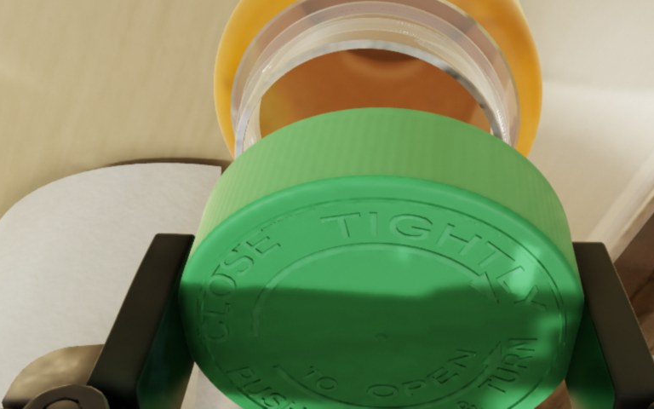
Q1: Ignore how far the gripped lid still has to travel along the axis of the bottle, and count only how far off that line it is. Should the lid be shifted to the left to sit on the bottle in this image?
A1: Yes
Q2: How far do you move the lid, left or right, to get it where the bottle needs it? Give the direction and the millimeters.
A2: 5 mm left
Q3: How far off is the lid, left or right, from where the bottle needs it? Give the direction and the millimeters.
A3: 5 mm right
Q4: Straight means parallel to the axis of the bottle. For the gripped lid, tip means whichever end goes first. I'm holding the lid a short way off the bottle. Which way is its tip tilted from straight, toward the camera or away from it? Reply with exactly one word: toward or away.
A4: toward
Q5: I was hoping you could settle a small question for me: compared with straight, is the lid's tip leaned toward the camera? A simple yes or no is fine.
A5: Yes
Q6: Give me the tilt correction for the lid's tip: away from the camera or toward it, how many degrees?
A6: Away from the camera, 8°
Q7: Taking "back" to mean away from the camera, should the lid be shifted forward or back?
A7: forward
